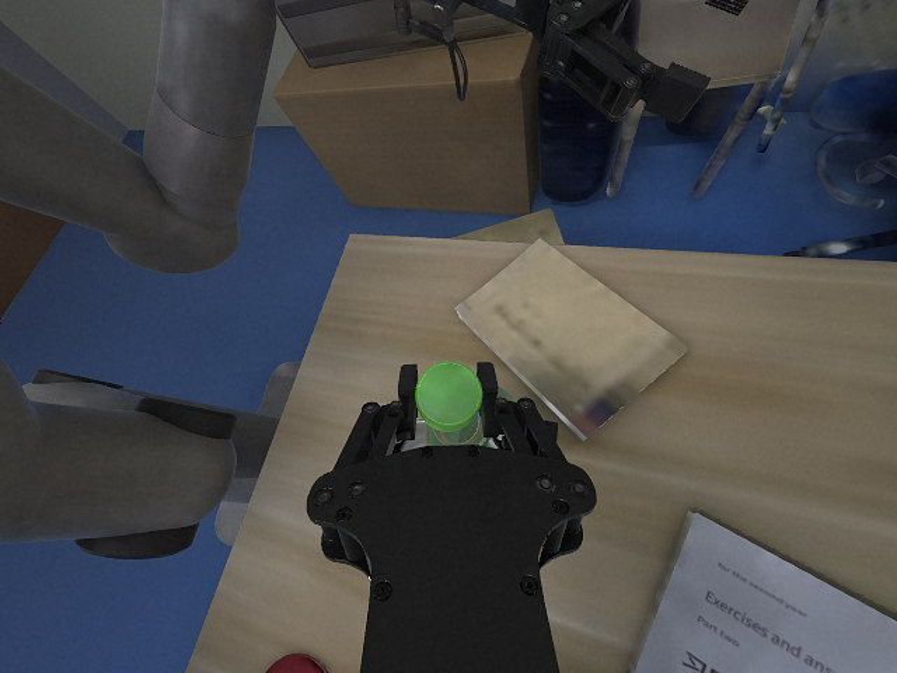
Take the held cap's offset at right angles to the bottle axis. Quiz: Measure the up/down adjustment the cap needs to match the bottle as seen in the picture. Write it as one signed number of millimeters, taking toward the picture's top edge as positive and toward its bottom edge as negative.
-9.2 mm
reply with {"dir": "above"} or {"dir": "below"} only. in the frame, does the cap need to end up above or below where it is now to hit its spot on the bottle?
{"dir": "below"}
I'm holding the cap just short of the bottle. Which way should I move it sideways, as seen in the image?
Right.
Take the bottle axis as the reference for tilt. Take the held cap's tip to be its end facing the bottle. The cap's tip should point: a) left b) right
b
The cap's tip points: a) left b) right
a
